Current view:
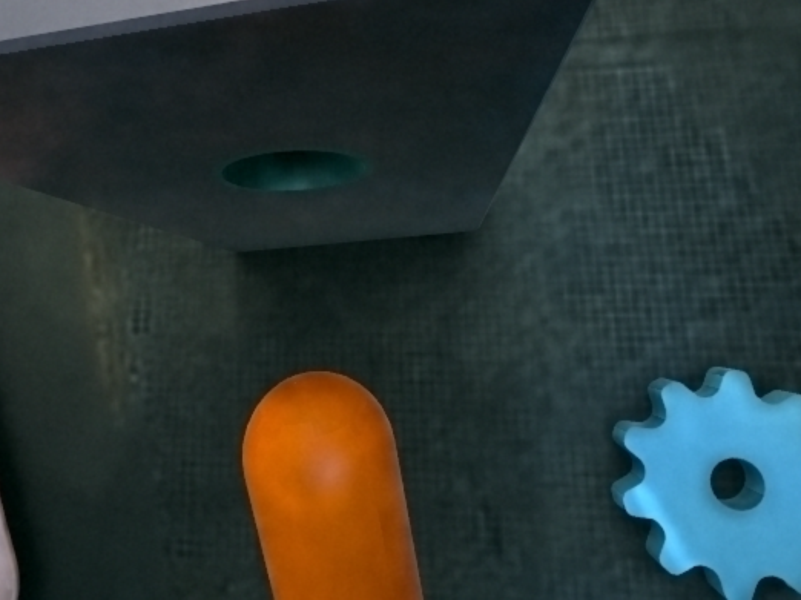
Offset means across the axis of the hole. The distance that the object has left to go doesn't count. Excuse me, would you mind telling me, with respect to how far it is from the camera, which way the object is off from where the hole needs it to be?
Too near the camera

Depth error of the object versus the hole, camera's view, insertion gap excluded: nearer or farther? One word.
nearer

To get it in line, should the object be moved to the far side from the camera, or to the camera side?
To the far side from the camera, 15.5 mm.

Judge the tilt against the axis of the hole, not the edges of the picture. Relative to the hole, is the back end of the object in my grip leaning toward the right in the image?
Yes

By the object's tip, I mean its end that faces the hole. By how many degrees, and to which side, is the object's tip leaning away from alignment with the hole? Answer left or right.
8 degrees, left

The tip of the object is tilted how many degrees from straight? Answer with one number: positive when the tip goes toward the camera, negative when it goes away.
+20°
